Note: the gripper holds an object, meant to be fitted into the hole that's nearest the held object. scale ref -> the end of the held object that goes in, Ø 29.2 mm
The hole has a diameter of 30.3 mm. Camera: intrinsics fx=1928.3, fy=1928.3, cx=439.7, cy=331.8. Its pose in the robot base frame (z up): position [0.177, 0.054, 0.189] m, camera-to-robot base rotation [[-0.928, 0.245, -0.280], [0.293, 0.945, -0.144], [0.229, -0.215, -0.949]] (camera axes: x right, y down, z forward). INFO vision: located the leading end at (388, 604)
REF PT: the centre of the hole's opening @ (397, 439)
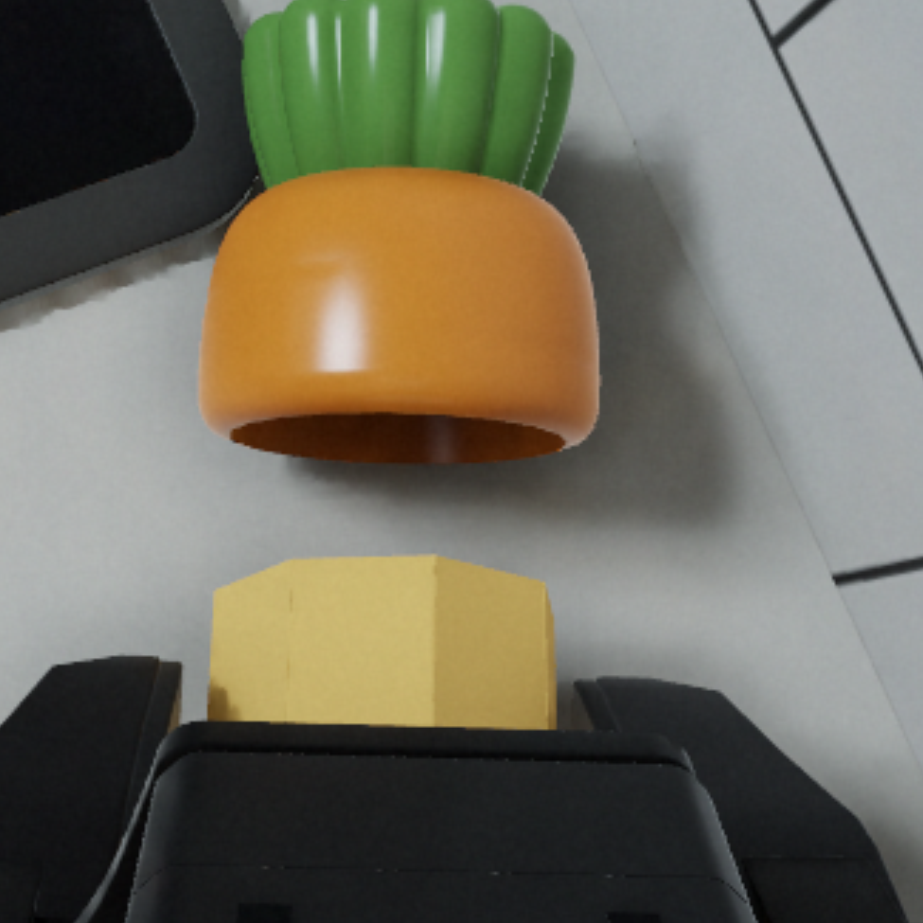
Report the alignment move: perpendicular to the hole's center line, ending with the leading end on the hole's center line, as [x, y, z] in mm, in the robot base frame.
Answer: [-0.4, 0.1, 0.2]
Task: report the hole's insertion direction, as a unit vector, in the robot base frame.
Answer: [-0.32, -0.95, 0.02]
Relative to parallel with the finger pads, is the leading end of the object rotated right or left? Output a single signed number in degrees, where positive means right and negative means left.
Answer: 0
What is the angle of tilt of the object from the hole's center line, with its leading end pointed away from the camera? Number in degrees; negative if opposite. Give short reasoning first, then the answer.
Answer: If it were straight, the object would be seen about 86° from end-on
It's seen about 74° from end-on
Its back end leans 86 - 74 = 12° towards the camera, so its leading end points away from the camera
Answer: 12
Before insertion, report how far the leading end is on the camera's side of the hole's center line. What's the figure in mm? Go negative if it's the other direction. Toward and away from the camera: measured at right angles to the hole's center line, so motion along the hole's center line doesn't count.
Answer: -0.1
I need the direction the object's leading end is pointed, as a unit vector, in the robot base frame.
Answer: [-0.35, -0.92, -0.18]
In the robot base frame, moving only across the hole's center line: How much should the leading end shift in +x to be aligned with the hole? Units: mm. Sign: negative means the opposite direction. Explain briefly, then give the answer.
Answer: Move right ≈ 0.5 mm, along [-0.93, 0.31, 0.20]
Move away from the camera ≈ -0.1 mm, along [-0.20, 0.04, -0.98]
x: 0.5 × -0.93 + -0.1 × -0.2 = -0.4 mm
Answer: -0.4
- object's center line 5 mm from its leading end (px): (386, 659)
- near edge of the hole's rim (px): (398, 412)
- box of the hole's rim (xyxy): [229, 412, 566, 463]
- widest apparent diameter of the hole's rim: 338 px
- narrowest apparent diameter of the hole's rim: 50 px
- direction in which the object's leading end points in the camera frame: [0.01, -0.92, 0.40]
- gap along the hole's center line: 14.9 mm
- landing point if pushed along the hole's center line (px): (392, 439)
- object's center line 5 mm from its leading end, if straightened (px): (386, 660)
